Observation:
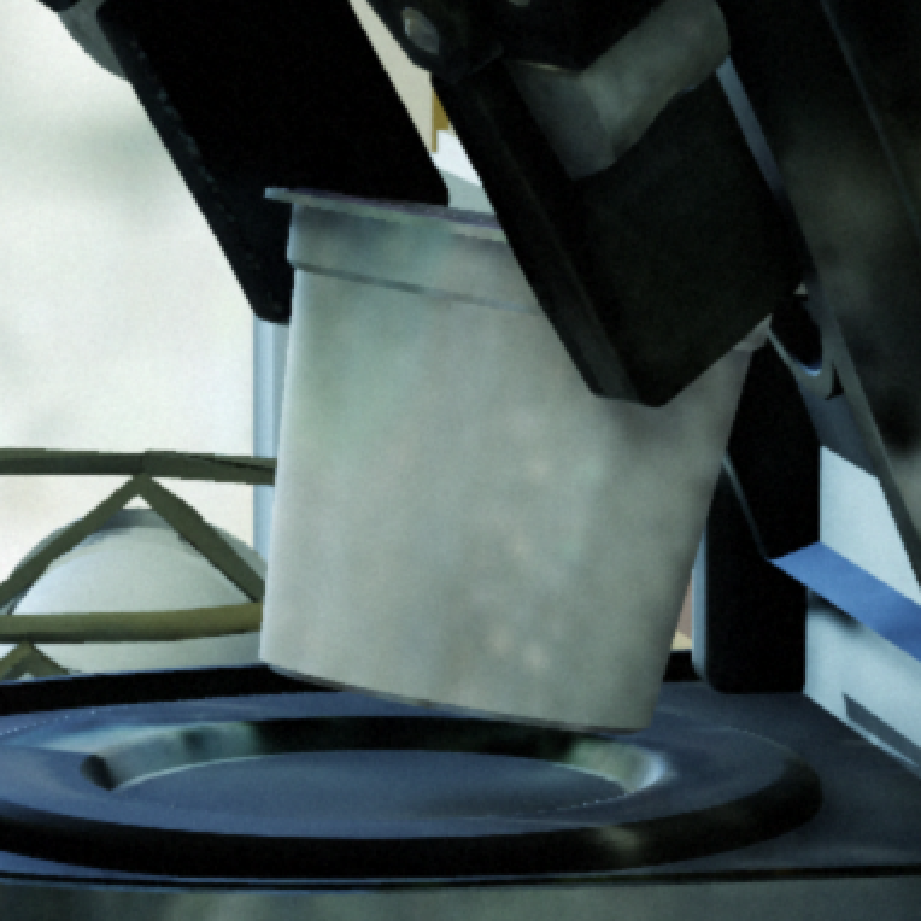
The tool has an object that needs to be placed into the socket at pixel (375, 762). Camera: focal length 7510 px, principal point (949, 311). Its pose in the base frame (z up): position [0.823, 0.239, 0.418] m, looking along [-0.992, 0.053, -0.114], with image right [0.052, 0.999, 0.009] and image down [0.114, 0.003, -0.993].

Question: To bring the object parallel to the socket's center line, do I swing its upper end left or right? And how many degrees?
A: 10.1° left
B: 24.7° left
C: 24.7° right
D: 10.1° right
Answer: A
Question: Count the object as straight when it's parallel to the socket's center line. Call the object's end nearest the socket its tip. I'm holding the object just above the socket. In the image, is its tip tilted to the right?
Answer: No
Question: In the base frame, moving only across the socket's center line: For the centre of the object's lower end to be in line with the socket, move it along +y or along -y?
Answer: -y
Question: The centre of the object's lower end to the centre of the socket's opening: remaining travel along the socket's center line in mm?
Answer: 8.3 mm
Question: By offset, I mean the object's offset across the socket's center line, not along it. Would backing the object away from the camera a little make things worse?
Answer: No
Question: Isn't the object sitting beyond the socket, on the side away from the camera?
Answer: No
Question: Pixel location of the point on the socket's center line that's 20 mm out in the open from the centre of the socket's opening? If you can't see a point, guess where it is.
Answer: (375, 553)
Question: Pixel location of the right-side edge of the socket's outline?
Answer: (664, 762)
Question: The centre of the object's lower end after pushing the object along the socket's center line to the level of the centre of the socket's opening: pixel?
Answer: (453, 787)
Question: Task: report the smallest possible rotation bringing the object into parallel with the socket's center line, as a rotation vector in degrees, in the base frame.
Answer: [10, 6, 0]
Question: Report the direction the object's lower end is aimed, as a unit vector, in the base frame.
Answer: [0.10, -0.17, -0.98]
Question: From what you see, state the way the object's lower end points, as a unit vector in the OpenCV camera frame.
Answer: [-0.18, 0.98, 0.01]
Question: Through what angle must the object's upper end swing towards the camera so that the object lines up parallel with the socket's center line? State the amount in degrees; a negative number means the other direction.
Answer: 5.5
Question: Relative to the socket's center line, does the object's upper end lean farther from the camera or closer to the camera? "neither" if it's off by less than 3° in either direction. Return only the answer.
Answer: farther
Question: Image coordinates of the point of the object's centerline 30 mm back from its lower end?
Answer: (510, 381)
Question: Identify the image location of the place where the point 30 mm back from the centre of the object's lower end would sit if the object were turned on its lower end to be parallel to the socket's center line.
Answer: (454, 379)
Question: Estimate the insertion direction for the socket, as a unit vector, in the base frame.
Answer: [0.00, 0.00, -1.00]
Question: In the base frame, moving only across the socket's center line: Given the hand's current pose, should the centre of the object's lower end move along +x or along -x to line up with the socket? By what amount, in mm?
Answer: -x, 13.1 mm
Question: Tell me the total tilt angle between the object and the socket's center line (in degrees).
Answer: 11.5°
